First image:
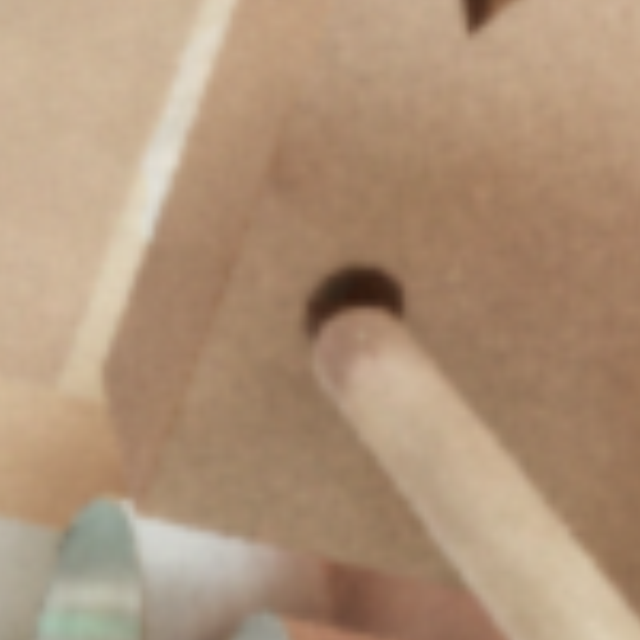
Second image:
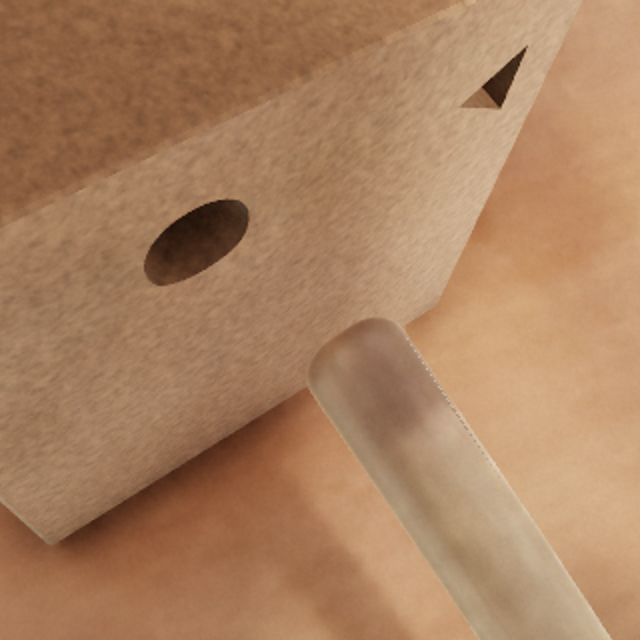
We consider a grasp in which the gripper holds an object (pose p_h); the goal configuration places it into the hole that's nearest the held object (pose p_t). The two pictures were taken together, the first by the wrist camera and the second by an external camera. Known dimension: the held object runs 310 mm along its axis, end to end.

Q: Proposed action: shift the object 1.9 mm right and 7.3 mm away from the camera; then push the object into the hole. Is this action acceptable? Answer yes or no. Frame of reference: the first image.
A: No. Tilt the object's back end 8° left and 7° towards the camera, pivoting on its leading end. Then make that move, and guide it straight in.
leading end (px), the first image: (350, 339)
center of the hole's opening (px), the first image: (356, 315)
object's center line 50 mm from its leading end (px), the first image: (518, 560)
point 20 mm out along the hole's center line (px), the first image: (387, 384)
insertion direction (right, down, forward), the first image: [-0.35, -0.49, 0.80]
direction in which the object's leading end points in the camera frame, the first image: [-0.50, -0.52, 0.69]
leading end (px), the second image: (339, 334)
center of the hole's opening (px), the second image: (198, 244)
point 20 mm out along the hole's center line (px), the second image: (303, 382)
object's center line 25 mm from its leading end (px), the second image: (474, 534)
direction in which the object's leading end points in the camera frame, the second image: [-0.56, -0.83, -0.05]
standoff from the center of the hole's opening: 19.7 mm
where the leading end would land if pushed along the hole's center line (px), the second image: (229, 193)
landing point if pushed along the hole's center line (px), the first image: (321, 272)
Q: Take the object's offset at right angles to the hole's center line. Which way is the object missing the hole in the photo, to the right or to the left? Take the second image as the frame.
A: It's missing it to the right.
